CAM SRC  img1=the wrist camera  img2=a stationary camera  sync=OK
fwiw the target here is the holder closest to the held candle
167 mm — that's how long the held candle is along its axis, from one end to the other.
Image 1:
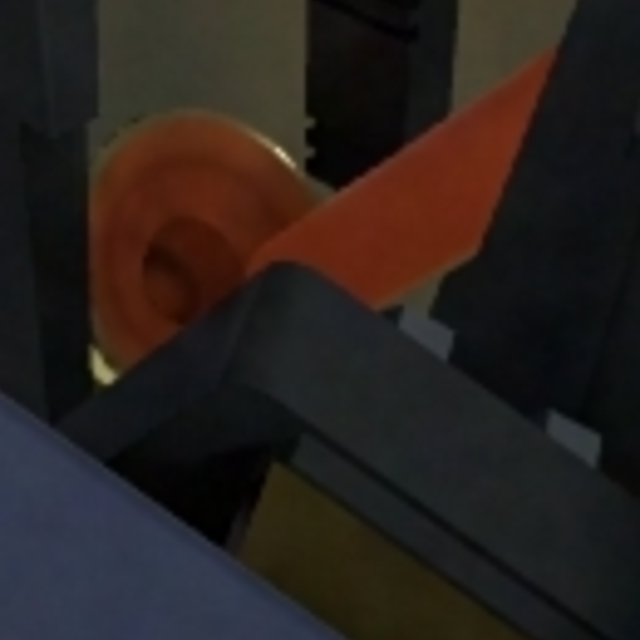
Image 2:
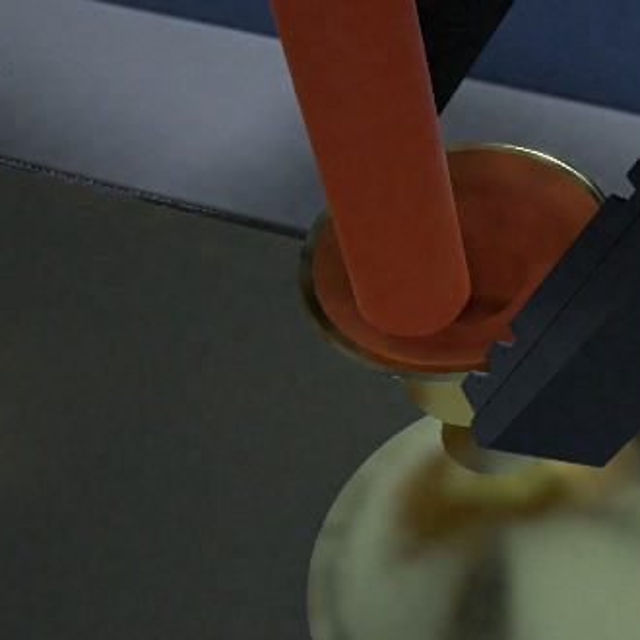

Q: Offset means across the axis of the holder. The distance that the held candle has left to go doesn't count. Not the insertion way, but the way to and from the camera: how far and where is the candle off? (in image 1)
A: 6 mm too far from the camera
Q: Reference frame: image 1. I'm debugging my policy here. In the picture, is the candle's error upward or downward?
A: Downward
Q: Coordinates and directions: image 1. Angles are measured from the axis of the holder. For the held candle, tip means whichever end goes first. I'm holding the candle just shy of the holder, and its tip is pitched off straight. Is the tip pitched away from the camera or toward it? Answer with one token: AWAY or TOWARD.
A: AWAY
